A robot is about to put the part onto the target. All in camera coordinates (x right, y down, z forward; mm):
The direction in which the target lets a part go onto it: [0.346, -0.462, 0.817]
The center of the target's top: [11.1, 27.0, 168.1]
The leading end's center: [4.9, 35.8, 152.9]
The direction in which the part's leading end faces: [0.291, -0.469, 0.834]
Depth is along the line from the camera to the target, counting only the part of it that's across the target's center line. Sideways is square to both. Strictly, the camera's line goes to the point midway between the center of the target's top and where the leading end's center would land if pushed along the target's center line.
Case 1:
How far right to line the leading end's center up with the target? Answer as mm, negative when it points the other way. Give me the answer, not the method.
0
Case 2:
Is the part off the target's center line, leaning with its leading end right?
No
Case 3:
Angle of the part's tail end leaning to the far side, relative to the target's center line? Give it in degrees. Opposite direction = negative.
-1.2
